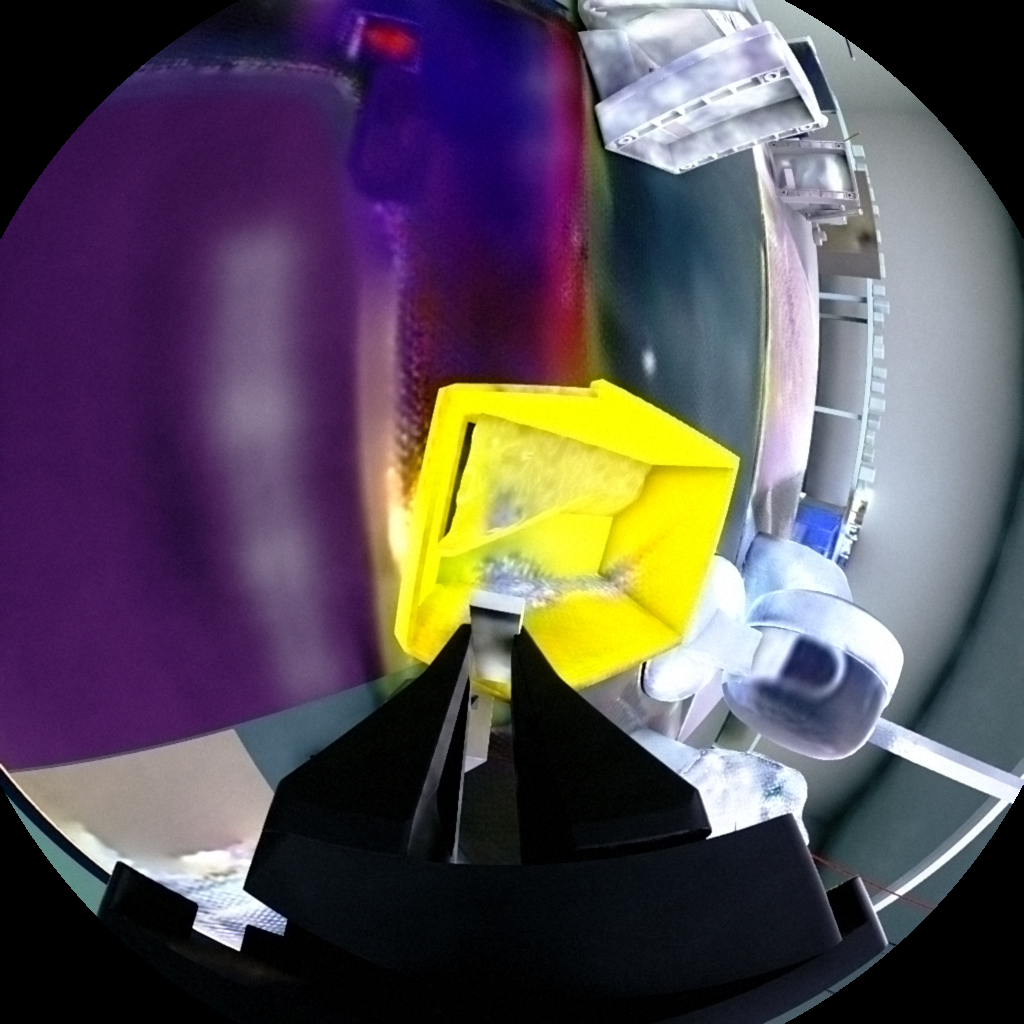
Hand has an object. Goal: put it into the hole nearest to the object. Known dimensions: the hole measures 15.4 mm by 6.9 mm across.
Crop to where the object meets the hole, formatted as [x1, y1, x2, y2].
[400, 590, 580, 770]
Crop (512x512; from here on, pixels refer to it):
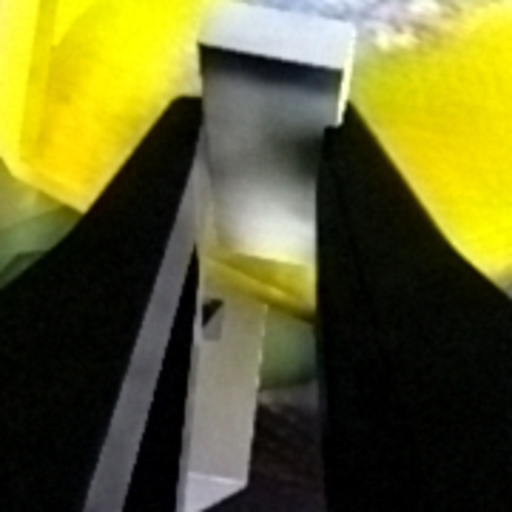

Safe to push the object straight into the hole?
No. Tilt the object's back end 15 degrees right and 3 degrees up in the image, pivoting on its leading end. Twist it 5 degrees counterclockwise, as seen from its back end. Shift the object 0.007 m left and 0.002 m down in the image. Then push it straight in.

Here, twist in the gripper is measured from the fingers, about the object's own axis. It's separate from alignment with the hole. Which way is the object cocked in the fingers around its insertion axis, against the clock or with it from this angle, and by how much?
With the clock, 10°

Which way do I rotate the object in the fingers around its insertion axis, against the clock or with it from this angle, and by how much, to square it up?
Against the clock, 10°

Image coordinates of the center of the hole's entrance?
[171, 311]

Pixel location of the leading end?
[270, 242]

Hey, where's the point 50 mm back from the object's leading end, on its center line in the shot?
[276, 60]

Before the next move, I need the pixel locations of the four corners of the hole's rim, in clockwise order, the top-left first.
[123, 278], [225, 300], [220, 343], [116, 321]

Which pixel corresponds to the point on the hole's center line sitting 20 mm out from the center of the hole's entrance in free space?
[202, 267]

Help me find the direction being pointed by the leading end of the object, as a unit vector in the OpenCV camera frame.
[-0.05, 0.67, 0.74]

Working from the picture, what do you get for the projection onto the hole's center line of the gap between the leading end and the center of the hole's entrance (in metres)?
0.028 m

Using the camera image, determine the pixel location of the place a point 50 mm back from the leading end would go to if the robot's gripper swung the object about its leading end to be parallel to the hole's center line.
[419, 48]

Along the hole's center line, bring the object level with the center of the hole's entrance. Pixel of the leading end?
[218, 306]
